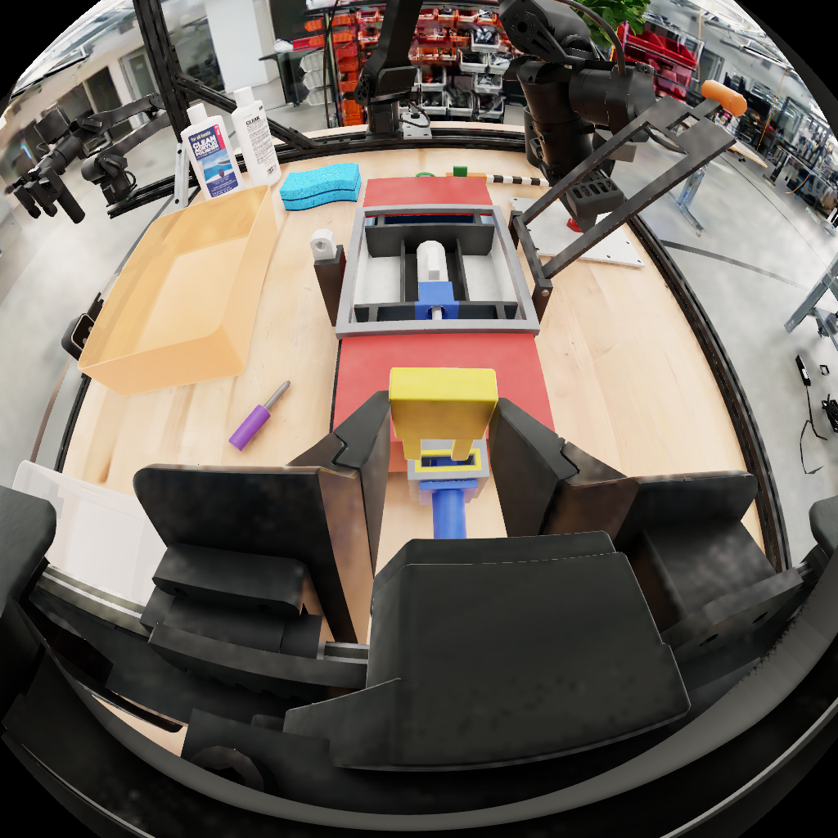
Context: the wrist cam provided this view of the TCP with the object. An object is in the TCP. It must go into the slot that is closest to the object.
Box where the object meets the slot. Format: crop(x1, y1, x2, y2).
crop(340, 340, 550, 550)
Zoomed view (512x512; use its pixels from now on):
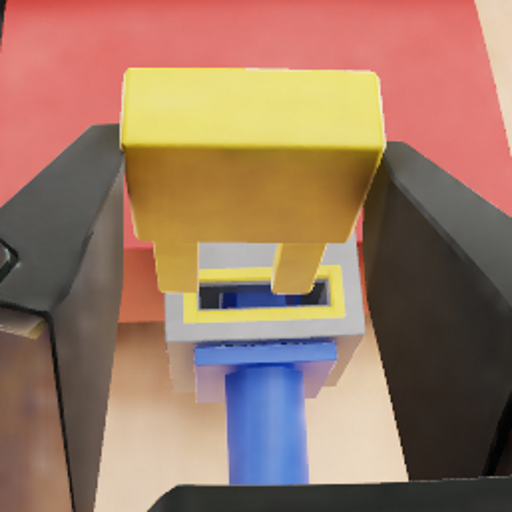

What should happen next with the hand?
Turn the object 2 degrees counterclockwise, as seen from its top. Shift the object 5.7 mm right and 11.1 mm away from the camera. Then push it straight in.

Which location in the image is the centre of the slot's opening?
(263, 293)

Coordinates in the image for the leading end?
(234, 289)

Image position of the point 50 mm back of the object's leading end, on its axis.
(248, 151)

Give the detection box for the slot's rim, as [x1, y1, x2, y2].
[196, 276, 331, 310]

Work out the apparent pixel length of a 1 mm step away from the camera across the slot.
4.4

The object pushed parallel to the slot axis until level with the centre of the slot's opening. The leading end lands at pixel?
(230, 339)

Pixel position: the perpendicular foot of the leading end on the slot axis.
(273, 236)
